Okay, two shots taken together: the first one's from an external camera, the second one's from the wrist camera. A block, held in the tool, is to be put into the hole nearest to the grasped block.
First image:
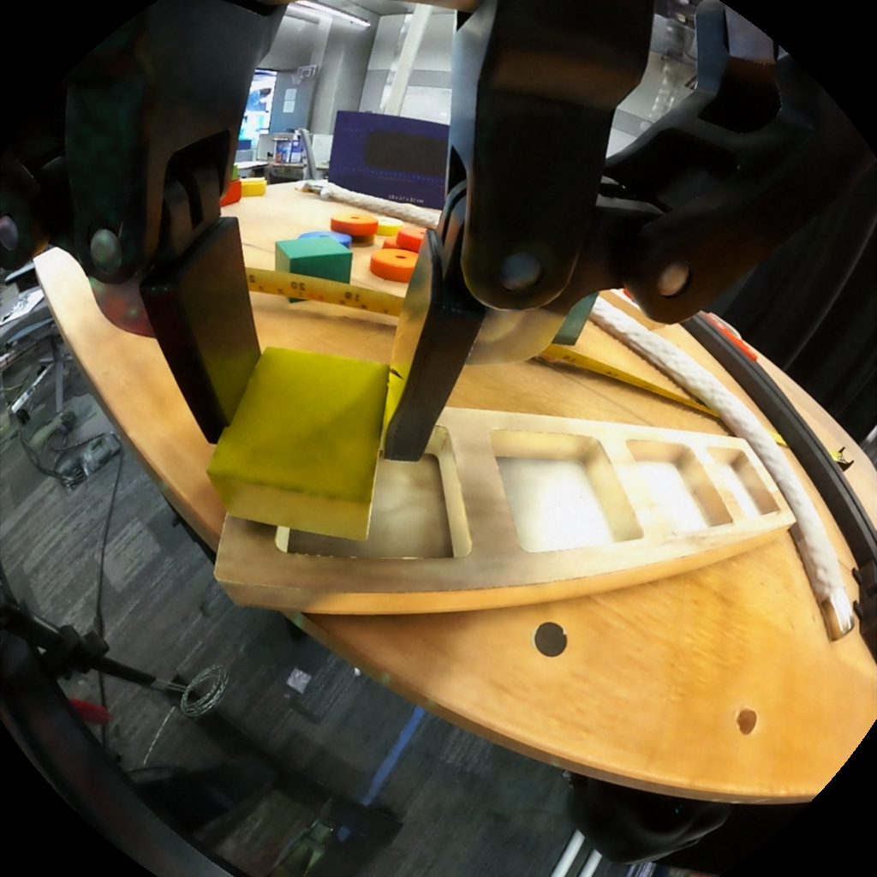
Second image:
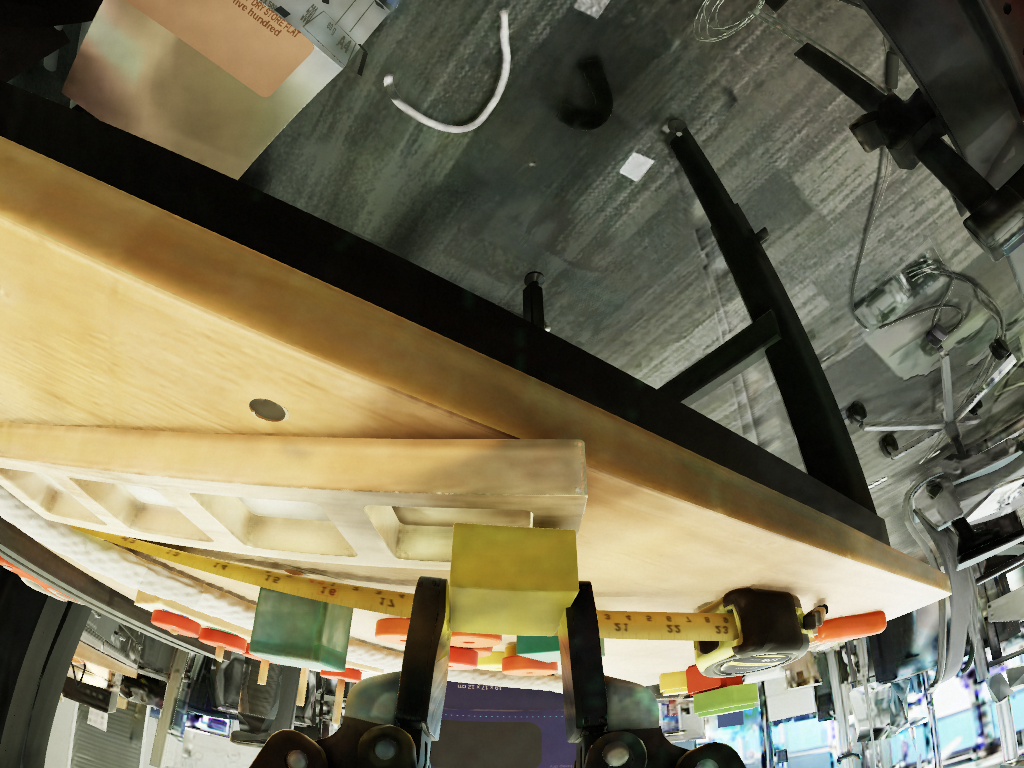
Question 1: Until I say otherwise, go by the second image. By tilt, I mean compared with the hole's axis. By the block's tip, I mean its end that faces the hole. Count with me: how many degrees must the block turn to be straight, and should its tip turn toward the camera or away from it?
7 degrees, toward the camera.

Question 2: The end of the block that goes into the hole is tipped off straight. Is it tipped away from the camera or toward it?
away

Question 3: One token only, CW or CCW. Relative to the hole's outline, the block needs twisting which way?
CCW

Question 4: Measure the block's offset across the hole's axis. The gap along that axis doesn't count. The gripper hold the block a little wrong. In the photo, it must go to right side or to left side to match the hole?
Left side

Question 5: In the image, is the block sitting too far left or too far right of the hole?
Right

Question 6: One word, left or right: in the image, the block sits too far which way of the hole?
right

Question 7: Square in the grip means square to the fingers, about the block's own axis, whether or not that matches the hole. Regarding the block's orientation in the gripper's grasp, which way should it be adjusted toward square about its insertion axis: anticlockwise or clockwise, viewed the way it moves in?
Anticlockwise
